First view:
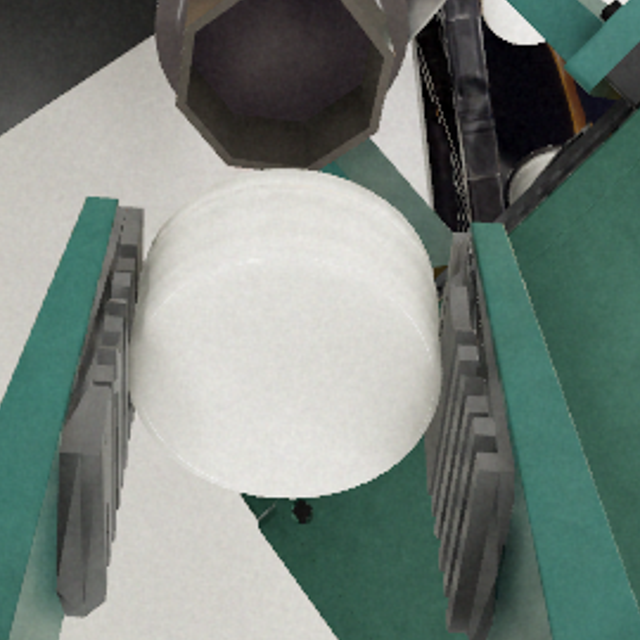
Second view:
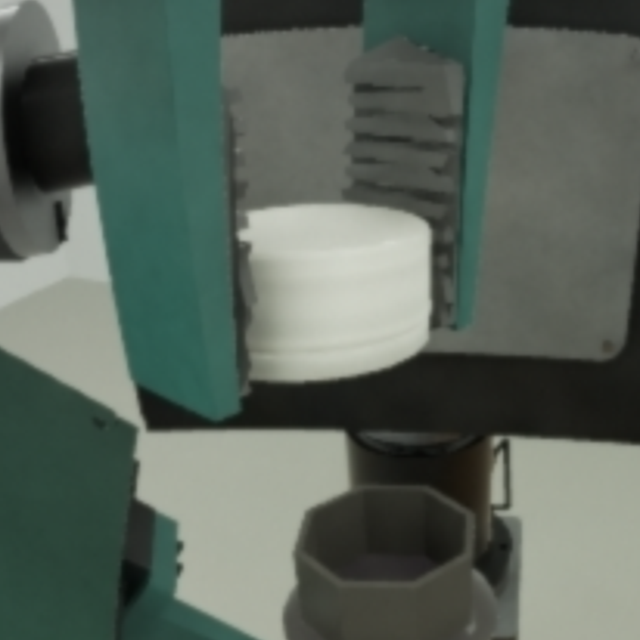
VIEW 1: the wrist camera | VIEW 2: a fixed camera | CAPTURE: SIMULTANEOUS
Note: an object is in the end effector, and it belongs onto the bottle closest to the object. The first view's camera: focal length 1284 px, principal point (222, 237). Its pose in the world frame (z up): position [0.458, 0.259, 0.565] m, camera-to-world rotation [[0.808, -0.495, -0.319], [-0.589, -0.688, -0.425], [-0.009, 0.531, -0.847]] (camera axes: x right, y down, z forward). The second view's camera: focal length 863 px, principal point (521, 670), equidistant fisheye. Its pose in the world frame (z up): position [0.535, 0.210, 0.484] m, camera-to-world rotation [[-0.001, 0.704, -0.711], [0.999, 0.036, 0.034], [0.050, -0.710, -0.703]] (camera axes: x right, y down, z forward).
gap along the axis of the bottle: 31 mm
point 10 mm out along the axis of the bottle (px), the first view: (285, 113)
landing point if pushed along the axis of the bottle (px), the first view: (280, 172)
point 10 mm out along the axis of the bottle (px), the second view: (383, 480)
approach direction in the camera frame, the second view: [-0.05, 0.71, 0.70]
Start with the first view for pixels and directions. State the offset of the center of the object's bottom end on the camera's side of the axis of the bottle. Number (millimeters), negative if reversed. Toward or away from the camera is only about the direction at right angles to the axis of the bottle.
-15
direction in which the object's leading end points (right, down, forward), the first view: [0.07, -0.54, 0.84]
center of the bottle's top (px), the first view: (282, 81)
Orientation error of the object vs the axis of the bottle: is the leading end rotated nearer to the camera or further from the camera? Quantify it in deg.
0.5° nearer
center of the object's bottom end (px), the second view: (310, 338)
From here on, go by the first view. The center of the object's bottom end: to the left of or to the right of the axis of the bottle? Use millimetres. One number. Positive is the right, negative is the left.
-1
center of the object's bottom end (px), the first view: (287, 292)
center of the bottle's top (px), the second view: (386, 530)
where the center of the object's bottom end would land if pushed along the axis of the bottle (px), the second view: (325, 500)
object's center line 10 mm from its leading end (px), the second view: (308, 278)
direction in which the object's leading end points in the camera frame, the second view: [-0.08, 0.75, 0.66]
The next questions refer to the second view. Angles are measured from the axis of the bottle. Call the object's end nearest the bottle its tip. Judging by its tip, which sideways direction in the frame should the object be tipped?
Right
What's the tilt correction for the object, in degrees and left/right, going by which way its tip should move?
2.1° right
